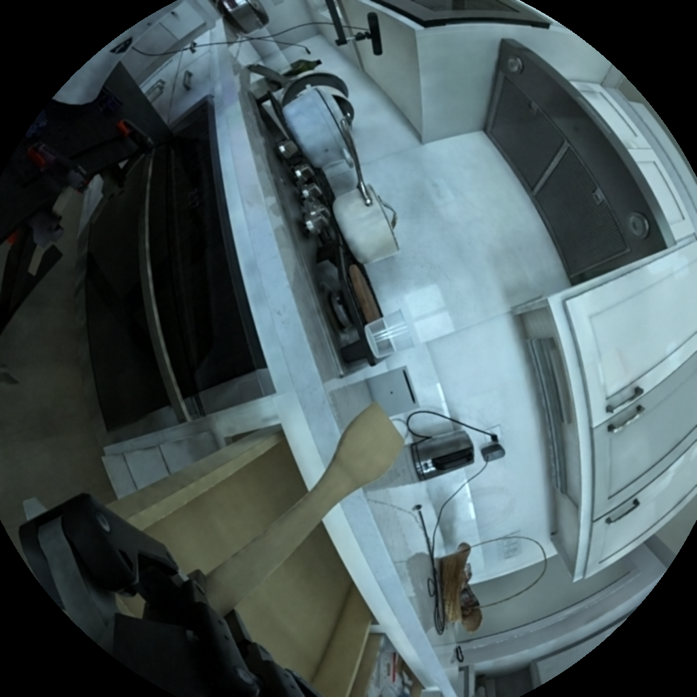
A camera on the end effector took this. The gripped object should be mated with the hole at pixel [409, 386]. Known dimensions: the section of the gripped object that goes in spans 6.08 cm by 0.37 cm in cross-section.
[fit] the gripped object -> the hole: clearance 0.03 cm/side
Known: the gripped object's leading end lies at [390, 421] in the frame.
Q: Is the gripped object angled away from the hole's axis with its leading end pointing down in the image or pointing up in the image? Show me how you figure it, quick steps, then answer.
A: Leading end at [390, 421]
50 mm back along its center line: [371, 443]
If it were straight, that would be at [384, 433]
The difference has a component of 12.5 px down in the image
At about 0.99 px/mm, that's 12.5 / 0.99 = 12.6 mm
Its back end leans asin(12.6 / 50) = 15° that way, so its leading end points up in the image
=> up

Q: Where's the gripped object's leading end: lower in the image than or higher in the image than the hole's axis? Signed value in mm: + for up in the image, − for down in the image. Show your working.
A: Leading end at [390, 421], hole at [409, 386]
Gap along the axis ≈ 233.8 mm
Pushed straight in, it lands at [404, 394]
Its miss has a component of 8.0 px down in the image
Scale that way ≈ 0.5 px/mm
Offset = 8.0 / 0.5 = 16.0 mm
=> -16.0

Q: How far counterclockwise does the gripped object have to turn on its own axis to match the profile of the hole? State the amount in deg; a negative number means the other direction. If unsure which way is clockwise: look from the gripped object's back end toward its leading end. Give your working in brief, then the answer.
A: Across its leading end, its midline runs from [376, 401] to [404, 440]
Matched to the hole, that would run from [382, 399] to [398, 442]
So it's rolled about 16° counterclockwise
=> -16

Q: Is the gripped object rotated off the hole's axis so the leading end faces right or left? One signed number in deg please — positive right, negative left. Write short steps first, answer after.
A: Leading end at [390, 421]
50 mm back along its center line: [371, 443]
If it were straight, that would be at [384, 433]
The difference has a component of 13.1 px left
At about 1.04 px/mm, that's 13.1 / 1.04 = 12.6 mm
Its back end leans asin(12.6 / 50) = 15° that way, so its leading end points right
=> 15

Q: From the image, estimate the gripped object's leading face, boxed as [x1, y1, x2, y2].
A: [375, 401, 405, 440]

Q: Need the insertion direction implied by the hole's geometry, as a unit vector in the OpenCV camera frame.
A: [0.27, 0.04, 0.96]

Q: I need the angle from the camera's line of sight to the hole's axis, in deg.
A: 6

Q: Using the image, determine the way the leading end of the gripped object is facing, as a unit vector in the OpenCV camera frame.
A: [0.49, -0.22, 0.84]

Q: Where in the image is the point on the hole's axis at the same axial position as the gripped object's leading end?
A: [399, 407]
